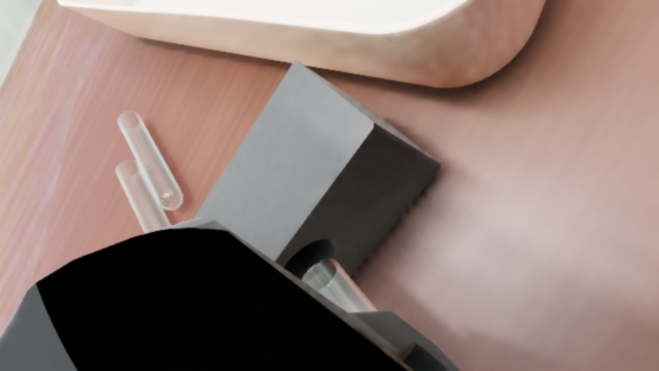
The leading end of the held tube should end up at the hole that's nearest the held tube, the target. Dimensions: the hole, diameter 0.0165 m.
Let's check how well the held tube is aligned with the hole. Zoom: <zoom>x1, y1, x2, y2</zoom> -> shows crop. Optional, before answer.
<zoom>240, 200, 370, 330</zoom>
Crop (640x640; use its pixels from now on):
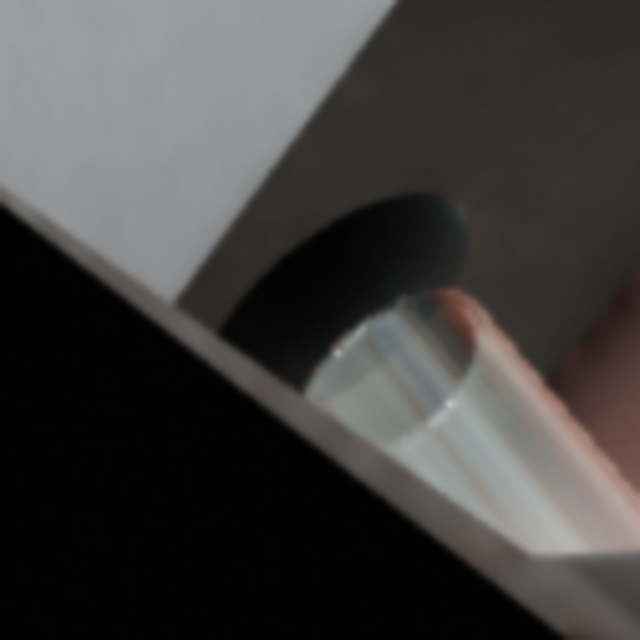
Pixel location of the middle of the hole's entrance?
(340, 310)
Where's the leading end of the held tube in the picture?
(393, 374)
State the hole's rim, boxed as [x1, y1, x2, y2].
[203, 193, 469, 422]
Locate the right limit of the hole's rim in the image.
(464, 212)
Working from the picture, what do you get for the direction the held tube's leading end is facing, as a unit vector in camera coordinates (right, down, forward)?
[-0.53, -0.51, 0.67]
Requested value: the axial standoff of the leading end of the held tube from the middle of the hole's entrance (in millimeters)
2.2 mm
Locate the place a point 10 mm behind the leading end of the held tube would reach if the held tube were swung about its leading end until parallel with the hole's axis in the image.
(501, 517)
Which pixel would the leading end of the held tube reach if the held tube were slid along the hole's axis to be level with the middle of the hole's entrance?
(371, 345)
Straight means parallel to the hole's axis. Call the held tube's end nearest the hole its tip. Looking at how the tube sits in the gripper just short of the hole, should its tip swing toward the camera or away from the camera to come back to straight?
Its tip should swing 9° toward the camera.
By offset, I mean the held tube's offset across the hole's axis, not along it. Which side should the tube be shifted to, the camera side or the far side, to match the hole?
The camera side, 5.5 mm.
